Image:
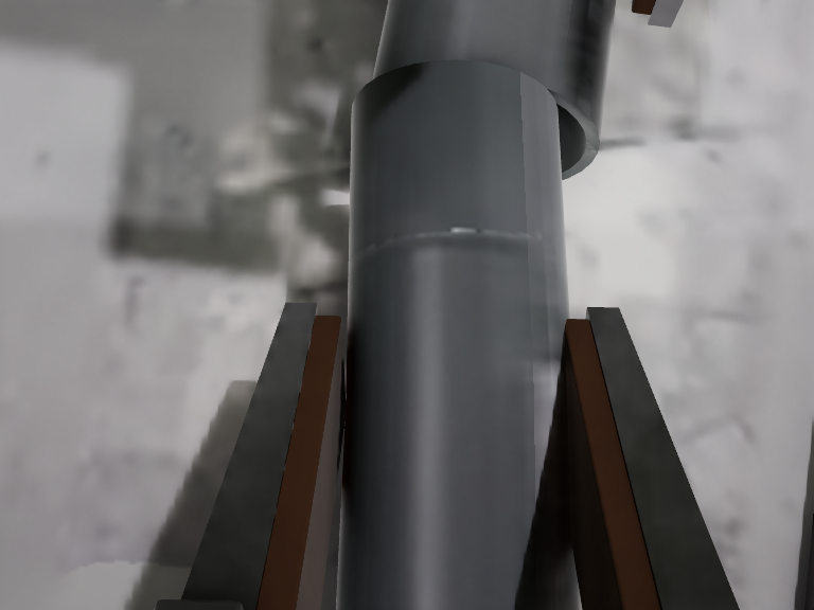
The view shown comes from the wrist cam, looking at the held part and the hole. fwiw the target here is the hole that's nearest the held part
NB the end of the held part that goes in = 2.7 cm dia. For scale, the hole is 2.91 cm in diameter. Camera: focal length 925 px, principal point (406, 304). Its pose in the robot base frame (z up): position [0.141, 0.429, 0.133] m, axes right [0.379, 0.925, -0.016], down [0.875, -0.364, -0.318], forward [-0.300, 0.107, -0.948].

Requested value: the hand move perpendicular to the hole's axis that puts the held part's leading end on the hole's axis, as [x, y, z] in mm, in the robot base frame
[1.8, 3.2, -8.7]
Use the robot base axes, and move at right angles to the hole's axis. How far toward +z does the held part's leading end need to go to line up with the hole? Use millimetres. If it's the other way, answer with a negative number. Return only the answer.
-8.7
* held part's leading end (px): (454, 116)
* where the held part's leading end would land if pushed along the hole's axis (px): (457, 98)
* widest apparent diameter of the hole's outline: 208 px
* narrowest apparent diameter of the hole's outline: 101 px
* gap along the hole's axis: 2.8 mm
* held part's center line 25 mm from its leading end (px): (451, 297)
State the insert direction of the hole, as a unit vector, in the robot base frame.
[-0.85, 0.53, 0.02]
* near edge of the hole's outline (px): (491, 77)
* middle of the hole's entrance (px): (480, 133)
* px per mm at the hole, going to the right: 7.1
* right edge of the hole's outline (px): (585, 149)
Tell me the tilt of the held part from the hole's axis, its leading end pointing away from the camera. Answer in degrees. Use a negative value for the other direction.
+1
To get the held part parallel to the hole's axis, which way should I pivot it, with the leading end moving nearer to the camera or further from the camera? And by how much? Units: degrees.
nearer, 1 degree
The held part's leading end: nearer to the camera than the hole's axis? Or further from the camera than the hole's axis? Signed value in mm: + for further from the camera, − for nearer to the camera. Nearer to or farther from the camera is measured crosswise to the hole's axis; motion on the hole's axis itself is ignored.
-8.6
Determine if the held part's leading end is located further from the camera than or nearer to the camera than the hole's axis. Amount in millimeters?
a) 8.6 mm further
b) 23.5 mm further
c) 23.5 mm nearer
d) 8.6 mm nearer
d
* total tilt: 8 degrees
